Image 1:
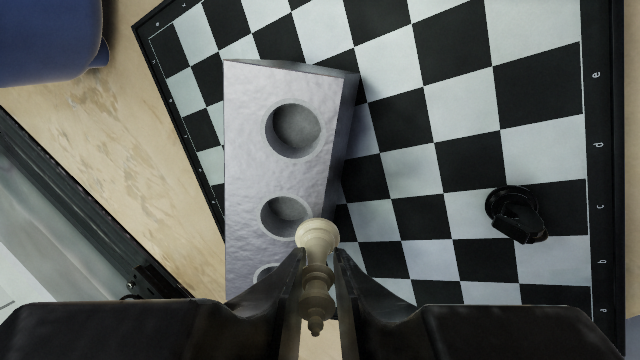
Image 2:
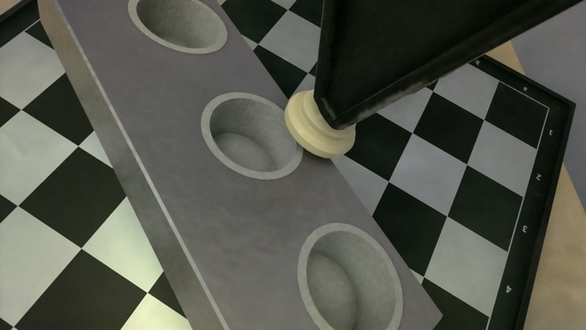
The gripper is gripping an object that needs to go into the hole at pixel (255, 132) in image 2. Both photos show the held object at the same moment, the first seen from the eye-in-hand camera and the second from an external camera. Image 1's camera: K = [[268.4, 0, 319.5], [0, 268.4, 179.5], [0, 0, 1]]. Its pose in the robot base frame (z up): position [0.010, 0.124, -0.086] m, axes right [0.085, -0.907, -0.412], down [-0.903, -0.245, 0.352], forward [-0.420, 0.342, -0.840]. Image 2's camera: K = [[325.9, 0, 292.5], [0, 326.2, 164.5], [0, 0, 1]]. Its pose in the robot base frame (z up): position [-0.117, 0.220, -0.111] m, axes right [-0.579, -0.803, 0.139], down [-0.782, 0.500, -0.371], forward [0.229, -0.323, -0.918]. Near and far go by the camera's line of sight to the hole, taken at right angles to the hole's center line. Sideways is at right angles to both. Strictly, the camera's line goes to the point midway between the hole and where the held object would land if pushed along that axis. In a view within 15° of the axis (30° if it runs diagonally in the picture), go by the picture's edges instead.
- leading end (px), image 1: (317, 235)
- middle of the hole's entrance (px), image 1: (284, 217)
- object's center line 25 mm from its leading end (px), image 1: (316, 266)
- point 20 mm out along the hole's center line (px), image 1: (278, 238)
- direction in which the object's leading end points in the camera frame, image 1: [0.01, -0.44, 0.90]
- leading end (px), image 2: (317, 127)
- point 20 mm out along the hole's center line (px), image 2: (281, 87)
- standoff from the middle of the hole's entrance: 3.9 mm
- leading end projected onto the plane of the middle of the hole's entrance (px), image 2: (312, 134)
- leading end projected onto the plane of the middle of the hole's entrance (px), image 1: (317, 231)
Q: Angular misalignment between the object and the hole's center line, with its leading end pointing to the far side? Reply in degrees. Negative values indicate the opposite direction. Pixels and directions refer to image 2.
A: -1.3
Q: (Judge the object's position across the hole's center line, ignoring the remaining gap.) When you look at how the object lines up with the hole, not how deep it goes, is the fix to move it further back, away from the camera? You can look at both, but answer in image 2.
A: No
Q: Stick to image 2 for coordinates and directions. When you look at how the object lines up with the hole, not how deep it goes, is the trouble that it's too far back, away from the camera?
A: Yes
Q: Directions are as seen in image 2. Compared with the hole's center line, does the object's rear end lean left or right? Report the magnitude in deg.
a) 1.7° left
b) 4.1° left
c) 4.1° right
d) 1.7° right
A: d
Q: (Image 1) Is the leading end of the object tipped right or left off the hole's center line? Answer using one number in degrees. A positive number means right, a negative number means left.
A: -2.0
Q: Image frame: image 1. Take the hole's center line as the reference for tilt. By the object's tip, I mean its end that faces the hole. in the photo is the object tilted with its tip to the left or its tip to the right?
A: left
